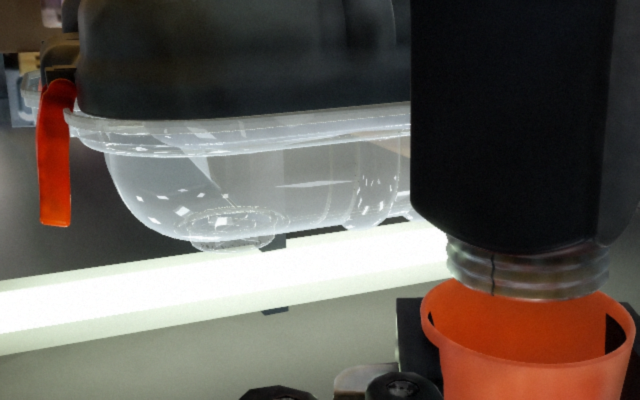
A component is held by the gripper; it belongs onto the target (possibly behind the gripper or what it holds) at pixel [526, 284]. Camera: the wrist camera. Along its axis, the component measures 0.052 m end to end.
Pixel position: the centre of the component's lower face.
(524, 310)

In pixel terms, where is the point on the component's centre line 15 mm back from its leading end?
(520, 377)

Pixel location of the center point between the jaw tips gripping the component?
(505, 338)

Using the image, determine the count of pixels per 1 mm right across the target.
5.3

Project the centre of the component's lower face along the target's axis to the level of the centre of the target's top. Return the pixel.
(525, 290)

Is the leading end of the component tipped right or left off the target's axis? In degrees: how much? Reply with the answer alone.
right, 1°

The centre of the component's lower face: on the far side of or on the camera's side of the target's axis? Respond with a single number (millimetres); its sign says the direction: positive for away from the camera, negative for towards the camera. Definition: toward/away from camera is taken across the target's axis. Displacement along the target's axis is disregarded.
-3

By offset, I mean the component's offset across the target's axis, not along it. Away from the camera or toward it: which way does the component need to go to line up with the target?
away

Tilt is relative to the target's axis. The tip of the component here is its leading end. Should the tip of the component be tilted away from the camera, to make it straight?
Yes
